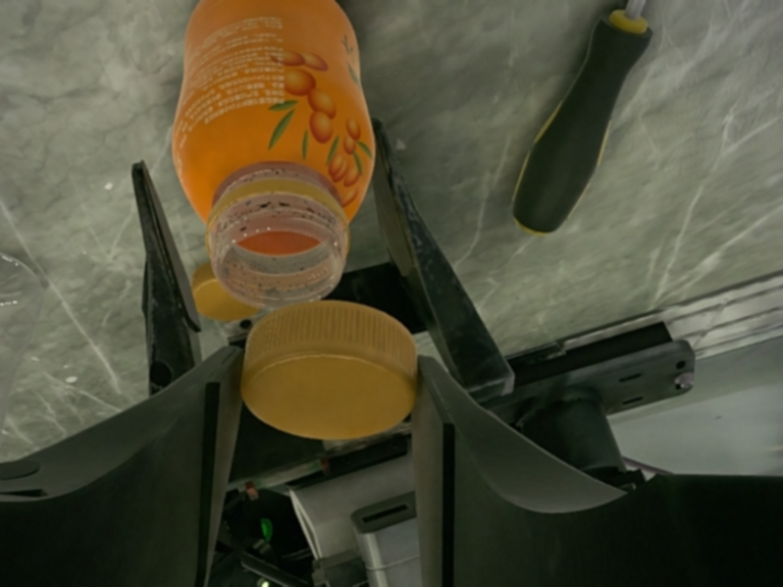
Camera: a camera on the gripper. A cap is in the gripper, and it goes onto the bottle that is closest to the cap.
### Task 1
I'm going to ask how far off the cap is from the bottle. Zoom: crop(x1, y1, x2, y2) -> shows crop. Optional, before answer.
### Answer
crop(140, 110, 530, 500)
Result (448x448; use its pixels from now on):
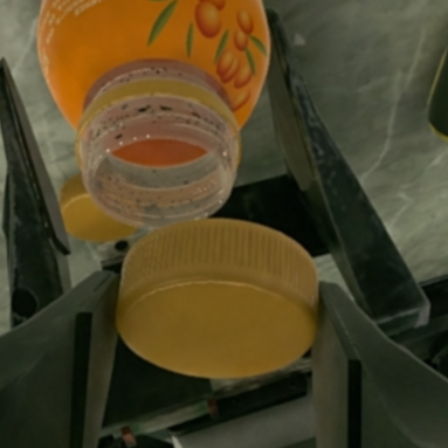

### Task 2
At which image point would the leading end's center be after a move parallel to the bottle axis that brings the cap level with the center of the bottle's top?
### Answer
[211, 169]

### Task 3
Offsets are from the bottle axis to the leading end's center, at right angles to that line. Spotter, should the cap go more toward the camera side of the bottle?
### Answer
No

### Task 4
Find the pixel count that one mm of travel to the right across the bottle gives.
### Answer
4.2

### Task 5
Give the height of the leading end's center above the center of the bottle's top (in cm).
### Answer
3.13

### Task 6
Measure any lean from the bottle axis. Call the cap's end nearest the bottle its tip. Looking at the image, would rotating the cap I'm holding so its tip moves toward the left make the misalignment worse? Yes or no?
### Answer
No

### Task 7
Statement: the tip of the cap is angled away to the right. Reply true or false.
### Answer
true

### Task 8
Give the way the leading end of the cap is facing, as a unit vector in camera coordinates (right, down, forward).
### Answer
[0.00, -0.76, 0.65]

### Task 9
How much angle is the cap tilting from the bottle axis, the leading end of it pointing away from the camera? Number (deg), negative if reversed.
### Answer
1

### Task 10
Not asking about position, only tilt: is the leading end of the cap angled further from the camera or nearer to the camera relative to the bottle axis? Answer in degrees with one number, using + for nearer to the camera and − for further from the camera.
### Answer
-1

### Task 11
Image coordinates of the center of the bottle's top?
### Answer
[161, 185]

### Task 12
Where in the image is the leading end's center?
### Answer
[221, 279]

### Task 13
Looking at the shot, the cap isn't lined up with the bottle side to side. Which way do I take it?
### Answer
Left

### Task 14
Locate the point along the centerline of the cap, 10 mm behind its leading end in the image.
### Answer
[218, 321]
